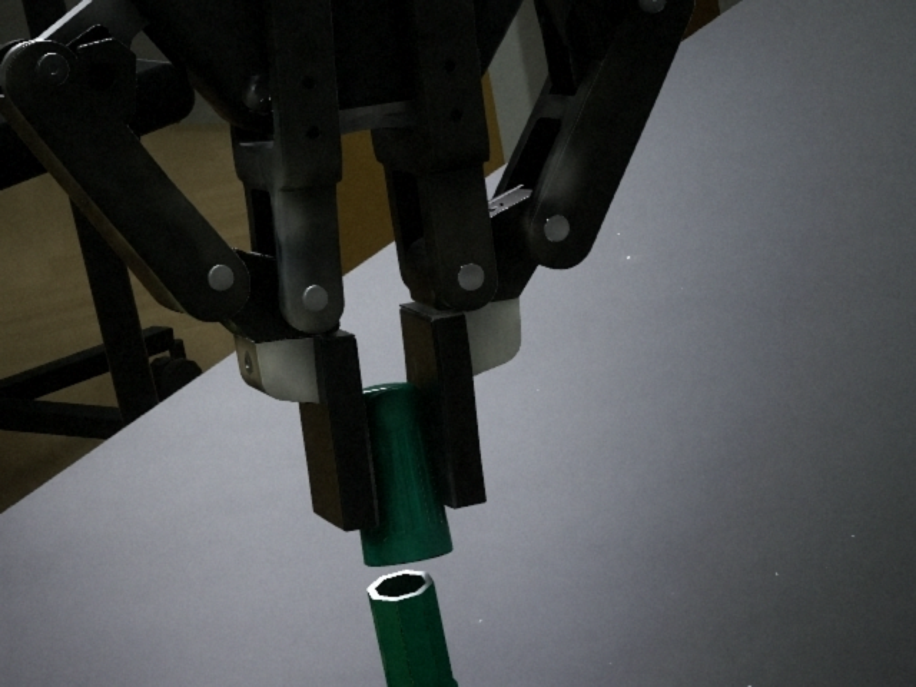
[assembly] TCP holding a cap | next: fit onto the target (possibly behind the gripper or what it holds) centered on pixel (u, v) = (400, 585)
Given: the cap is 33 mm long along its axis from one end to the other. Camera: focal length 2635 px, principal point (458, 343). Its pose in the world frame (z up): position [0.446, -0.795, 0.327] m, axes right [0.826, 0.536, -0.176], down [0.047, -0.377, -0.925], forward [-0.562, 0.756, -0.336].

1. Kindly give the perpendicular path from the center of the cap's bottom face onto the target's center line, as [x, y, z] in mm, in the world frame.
[-1.8, -1.9, 0.0]

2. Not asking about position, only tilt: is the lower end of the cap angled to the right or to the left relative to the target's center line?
left

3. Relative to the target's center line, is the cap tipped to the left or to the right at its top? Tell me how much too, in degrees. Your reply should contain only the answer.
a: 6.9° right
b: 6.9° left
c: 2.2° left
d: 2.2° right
d

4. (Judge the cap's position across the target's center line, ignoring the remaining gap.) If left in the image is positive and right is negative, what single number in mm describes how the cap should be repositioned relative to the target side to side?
+2.6 mm

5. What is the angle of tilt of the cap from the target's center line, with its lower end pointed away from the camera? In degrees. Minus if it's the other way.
-17.4

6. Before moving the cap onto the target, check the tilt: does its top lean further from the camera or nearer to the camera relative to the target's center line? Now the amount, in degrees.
further, 17.4°

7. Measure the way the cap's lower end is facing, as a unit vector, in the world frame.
[0.16, -0.26, -0.95]

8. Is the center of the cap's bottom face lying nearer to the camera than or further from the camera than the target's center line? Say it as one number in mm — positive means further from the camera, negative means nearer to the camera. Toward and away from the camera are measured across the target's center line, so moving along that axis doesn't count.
0.3

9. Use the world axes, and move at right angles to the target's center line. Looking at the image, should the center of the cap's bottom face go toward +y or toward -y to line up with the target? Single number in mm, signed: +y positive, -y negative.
-1.9

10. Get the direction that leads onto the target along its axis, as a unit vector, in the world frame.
[0.00, 0.00, -1.00]
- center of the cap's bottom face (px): (408, 558)
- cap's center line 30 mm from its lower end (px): (382, 402)
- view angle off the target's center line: 65.4°
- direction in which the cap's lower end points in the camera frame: [0.16, 0.99, 0.04]
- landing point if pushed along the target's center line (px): (413, 581)
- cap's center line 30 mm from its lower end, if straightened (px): (379, 413)
